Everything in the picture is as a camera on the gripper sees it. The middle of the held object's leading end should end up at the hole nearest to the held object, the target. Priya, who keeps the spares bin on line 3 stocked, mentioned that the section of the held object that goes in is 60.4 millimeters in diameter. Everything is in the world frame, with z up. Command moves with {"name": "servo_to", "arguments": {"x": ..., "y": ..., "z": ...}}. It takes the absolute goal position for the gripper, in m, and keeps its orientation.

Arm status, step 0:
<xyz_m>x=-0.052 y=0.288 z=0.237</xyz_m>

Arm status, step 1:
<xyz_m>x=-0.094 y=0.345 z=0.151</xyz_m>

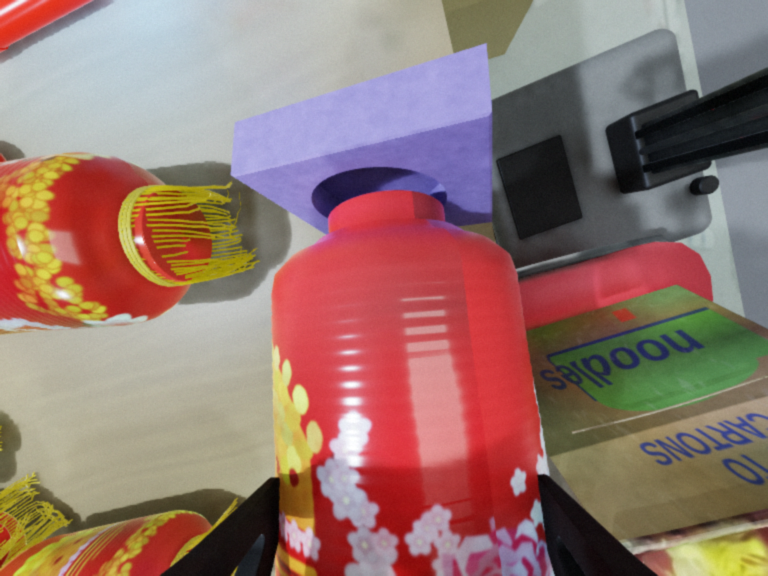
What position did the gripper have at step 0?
x=-0.052 y=0.288 z=0.237
